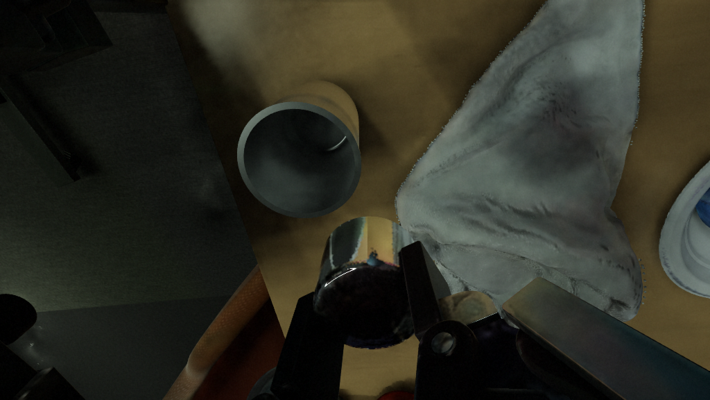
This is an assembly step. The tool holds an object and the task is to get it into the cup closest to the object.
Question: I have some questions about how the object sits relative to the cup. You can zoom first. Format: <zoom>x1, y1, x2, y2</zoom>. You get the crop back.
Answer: <zoom>160, 20, 510, 370</zoom>
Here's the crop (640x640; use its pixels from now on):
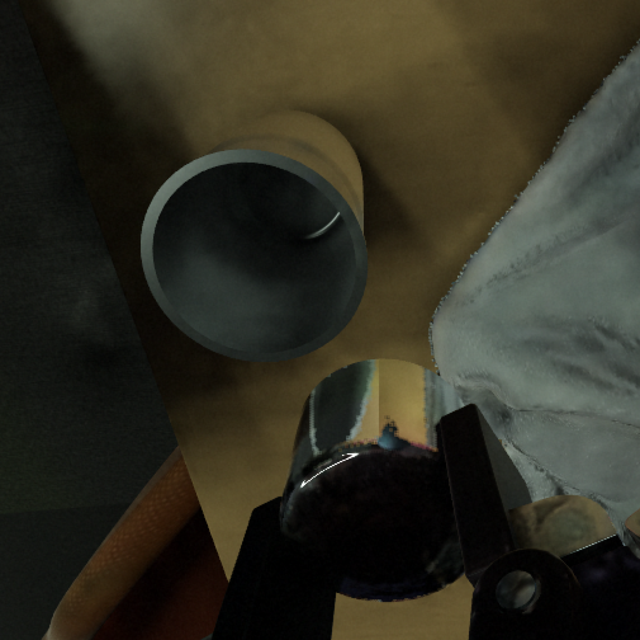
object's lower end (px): (383, 432)
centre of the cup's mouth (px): (254, 264)
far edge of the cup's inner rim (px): (245, 350)
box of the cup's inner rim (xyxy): [153, 163, 354, 350]
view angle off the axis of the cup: 25°
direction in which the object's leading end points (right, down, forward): [0.05, -0.43, 0.90]
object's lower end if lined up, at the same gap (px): (224, 330)
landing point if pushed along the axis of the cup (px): (381, 351)
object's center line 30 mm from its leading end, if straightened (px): (386, 539)
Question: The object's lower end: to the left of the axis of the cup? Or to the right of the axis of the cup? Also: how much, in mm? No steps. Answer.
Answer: right, 36.8 mm
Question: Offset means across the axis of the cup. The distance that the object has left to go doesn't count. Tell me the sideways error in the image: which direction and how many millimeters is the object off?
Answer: Right, 36.8 mm
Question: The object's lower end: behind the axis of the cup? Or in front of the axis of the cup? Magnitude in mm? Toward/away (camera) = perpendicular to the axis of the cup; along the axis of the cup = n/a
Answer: behind, 18.7 mm
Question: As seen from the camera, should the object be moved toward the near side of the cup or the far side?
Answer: near
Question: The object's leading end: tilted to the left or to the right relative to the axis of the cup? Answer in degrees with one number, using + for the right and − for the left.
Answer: 2
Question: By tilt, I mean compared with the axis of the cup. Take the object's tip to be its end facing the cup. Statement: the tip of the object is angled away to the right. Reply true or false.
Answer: true
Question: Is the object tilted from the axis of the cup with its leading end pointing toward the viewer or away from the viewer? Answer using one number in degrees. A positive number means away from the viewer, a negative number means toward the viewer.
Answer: 2
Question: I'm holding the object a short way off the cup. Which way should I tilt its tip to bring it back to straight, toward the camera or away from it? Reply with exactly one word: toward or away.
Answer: toward
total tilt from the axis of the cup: 3°
